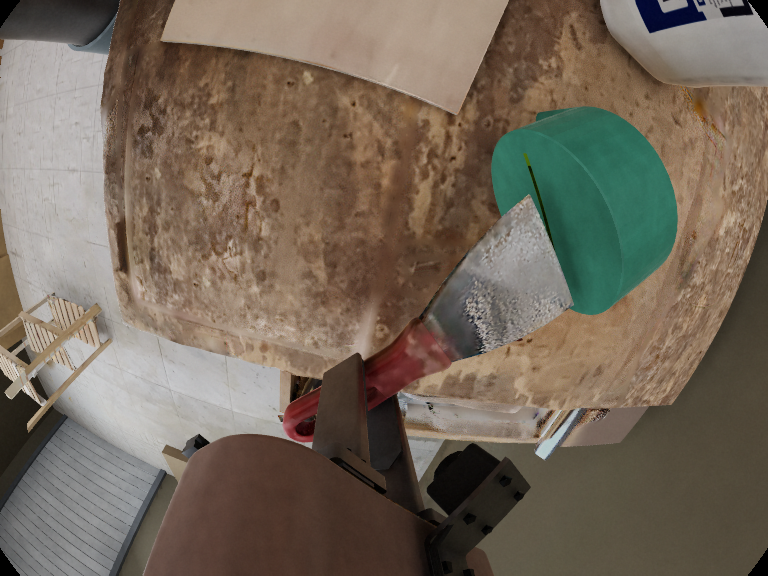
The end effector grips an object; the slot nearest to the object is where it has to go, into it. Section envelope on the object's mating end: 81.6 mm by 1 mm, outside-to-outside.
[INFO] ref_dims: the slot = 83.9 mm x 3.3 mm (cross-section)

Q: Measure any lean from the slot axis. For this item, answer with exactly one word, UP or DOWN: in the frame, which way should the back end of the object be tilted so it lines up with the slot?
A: UP
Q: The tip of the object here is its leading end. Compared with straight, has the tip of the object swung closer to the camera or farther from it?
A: closer
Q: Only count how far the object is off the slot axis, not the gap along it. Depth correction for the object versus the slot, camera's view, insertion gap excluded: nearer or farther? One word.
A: farther
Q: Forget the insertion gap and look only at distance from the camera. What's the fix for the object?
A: Move it away from the camera.
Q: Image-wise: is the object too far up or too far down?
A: Too far down
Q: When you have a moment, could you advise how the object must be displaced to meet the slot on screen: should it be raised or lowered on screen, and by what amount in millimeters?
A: Raised, 17.2 mm
